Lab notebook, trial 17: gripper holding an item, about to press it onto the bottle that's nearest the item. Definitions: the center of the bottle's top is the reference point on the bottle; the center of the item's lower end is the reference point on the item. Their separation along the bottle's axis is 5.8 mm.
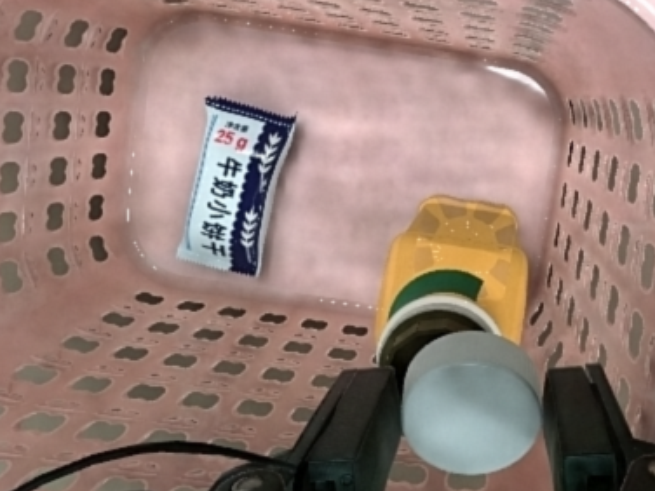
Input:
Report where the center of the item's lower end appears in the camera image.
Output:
(472, 387)
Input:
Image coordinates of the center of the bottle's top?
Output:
(436, 382)
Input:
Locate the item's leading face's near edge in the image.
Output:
(482, 330)
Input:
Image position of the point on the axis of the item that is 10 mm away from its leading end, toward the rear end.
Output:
(471, 414)
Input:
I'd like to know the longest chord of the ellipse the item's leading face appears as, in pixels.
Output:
136 px
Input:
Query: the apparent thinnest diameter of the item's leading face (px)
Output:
111 px
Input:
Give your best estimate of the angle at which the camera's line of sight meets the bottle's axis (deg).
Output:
28°
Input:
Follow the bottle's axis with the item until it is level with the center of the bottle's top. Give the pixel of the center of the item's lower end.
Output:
(473, 377)
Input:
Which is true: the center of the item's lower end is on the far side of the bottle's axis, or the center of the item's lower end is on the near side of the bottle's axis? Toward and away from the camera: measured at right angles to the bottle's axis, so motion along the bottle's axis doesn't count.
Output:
near side
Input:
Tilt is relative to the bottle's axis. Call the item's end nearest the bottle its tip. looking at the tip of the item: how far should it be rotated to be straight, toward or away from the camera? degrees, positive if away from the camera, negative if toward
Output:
+13°
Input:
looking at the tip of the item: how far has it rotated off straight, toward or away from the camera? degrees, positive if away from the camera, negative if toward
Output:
-13°
